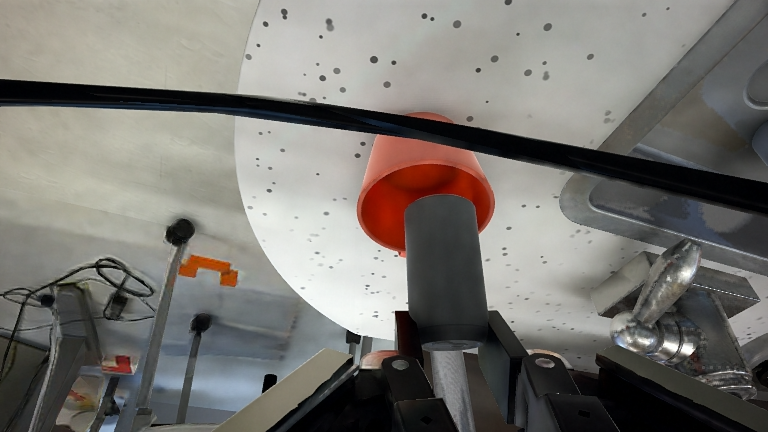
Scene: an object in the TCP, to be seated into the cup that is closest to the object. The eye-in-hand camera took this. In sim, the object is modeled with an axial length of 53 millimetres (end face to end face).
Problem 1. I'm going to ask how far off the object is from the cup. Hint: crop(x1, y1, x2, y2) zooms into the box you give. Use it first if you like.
crop(240, 10, 640, 410)
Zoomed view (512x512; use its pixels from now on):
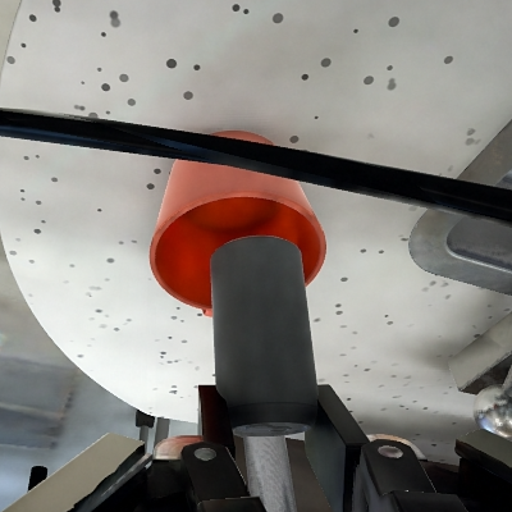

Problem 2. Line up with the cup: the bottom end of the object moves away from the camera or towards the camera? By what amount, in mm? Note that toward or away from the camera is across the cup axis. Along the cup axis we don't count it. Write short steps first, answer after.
Leading end at [254, 253], cup at [237, 260]
Gap along the axis ≈ 4.9 mm
Pushed straight in, it lands at [253, 242]
Its miss has a component of 16.0 px towards the camera
Scale that way ≈ 2.13 px/mm
Offset = 16.0 / 2.13 = 7.5 mm
Answer: 7.5 mm away

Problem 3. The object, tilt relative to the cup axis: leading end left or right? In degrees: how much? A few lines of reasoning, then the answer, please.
Leading end at [254, 253]
50 mm back along its center line: [268, 417]
If it were straight, that would be at [273, 398]
The difference has a component of 6.6 px left
At about 3.86 px/mm, that's 6.6 / 3.86 = 1.7 mm
Its back end leans asin(1.7 / 50) = 2° that way, so its leading end points right
Answer: 2 degrees right

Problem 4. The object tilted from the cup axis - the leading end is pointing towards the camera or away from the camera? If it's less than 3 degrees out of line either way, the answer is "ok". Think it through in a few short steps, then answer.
If it were straight, the object would be seen about 47° from end-on
It's seen about 64° from end-on
Its back end leans 64 - 47 = 17° away from the camera, so its leading end points towards the camera
Answer: Towards
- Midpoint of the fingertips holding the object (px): [263, 409]
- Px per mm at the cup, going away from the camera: 2.1
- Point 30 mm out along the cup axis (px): [244, 335]
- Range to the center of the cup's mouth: 18.7 cm
